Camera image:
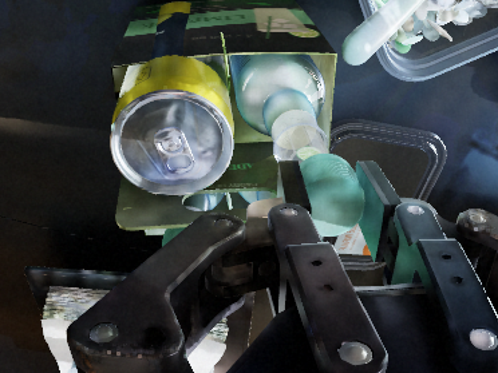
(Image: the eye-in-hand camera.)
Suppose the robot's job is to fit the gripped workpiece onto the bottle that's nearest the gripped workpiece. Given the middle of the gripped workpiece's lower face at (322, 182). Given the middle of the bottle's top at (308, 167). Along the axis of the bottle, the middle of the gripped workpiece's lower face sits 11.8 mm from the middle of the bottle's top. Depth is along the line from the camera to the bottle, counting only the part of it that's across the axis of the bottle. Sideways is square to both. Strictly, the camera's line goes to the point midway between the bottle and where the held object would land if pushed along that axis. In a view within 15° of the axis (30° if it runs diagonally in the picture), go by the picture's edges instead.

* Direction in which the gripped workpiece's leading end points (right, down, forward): [-0.02, -0.40, 0.91]

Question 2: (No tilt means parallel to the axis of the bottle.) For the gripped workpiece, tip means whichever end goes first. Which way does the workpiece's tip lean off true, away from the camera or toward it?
Away

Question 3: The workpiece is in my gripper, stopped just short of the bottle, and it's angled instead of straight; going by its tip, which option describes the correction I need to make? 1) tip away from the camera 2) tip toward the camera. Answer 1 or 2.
2

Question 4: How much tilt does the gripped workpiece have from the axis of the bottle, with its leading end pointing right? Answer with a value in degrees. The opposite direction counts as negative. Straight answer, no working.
0.8
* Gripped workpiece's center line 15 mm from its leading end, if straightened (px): (332, 206)
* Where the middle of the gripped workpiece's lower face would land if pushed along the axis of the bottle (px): (316, 165)
